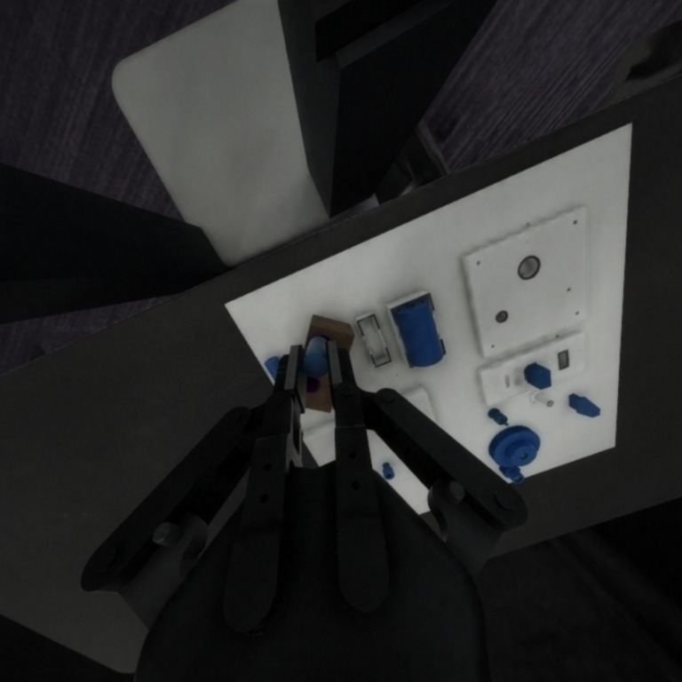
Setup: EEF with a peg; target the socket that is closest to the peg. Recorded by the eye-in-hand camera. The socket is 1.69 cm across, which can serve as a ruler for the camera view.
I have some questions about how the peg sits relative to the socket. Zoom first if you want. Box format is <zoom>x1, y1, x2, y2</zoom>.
<zoom>280, 300, 380, 400</zoom>
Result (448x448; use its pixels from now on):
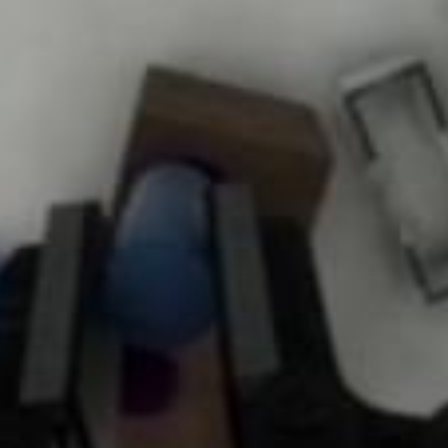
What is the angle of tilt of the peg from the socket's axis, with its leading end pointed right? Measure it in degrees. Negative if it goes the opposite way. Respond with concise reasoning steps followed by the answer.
Leading end at (174, 204)
30 mm back along its center line: (166, 254)
If it were straight, that would be at (168, 272)
The difference has a component of 3.2 px left
At about 6.5 px/mm, that's 3.2 / 6.5 = 0.5 mm
Its rear end leans asin(0.5 / 30) = 1° that way, so its leading end points right
Answer: +1
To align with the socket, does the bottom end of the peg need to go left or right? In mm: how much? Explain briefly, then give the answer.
Leading end at (174, 204), socket at (187, 200)
Gap along the axis ≈ 4.2 mm
Pushed straight in, it lands at (175, 196)
Its miss has a component of 12.5 px left
Scale that way ≈ 5.3 px/mm
Offset = 12.5 / 5.3 = 2.4 mm
Answer: 2.4 mm right
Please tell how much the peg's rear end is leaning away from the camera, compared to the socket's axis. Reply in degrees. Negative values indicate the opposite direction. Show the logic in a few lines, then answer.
Leading end at (174, 204)
30 mm back along its center line: (166, 254)
If it were straight, that would be at (168, 272)
The difference has a component of 17.6 px towards the camera
At about 5.99 px/mm, that's 17.6 / 5.99 = 2.9 mm
Its rear end leans asin(2.9 / 30) = 6° that way, so its leading end points away from the camera
Answer: -6
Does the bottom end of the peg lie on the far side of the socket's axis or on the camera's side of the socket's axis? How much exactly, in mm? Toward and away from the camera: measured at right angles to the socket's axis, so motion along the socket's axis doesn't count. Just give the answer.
0.5 mm to the camera's side
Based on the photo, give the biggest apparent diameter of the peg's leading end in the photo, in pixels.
87
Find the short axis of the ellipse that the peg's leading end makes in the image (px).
84
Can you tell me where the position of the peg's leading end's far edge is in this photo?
(171, 246)
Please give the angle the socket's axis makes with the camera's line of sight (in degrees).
20
